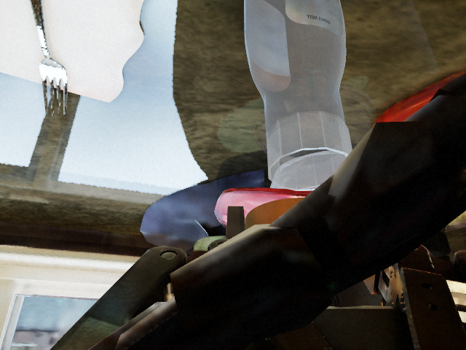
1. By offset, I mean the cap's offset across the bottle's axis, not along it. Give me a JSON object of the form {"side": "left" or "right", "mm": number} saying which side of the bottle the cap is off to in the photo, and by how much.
{"side": "left", "mm": 9.7}

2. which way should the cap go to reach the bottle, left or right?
right

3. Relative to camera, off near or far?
Far

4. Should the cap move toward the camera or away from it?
toward

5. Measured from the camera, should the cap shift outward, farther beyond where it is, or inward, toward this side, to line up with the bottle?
Inward
